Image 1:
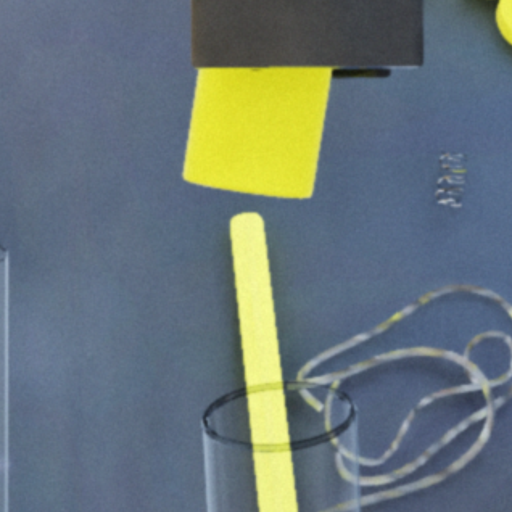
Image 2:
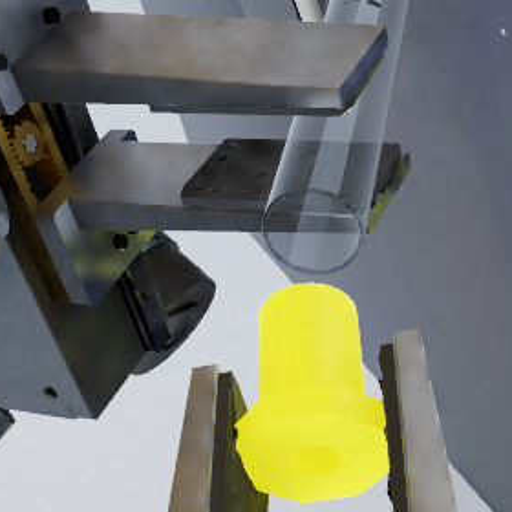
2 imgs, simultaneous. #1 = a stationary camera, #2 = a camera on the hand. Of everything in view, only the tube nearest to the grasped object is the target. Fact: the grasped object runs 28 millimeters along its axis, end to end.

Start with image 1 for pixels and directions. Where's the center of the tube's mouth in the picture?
[279, 411]
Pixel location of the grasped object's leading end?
[247, 188]
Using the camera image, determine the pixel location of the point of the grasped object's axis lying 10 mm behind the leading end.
[259, 107]
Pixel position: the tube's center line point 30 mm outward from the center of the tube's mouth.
[267, 168]
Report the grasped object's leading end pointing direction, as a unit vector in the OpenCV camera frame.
[-0.15, 0.99, -0.09]
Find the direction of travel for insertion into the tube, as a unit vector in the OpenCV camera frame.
[0.04, 1.00, 0.08]
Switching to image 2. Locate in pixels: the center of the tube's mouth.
[312, 233]
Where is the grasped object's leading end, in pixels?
[307, 315]
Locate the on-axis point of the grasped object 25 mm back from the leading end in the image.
[315, 441]
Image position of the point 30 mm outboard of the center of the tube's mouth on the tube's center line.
[285, 340]
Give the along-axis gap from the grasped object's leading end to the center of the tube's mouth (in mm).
26.9 mm
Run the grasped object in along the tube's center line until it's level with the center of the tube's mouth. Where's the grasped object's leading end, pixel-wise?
[330, 219]
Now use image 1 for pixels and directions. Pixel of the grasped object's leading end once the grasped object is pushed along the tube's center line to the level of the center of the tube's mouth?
[258, 400]
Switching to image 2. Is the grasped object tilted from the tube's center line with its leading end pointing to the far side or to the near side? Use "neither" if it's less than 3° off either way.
Near side
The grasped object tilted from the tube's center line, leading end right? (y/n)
No
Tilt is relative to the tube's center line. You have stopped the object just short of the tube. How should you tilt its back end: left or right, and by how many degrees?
Left, 13°
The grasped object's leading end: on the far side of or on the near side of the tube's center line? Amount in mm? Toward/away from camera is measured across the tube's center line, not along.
Near side, 3.8 mm
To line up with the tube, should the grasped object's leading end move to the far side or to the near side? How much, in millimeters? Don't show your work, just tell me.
Far side, 3.8 mm
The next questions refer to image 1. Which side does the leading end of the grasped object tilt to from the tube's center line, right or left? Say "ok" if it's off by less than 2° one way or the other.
Left
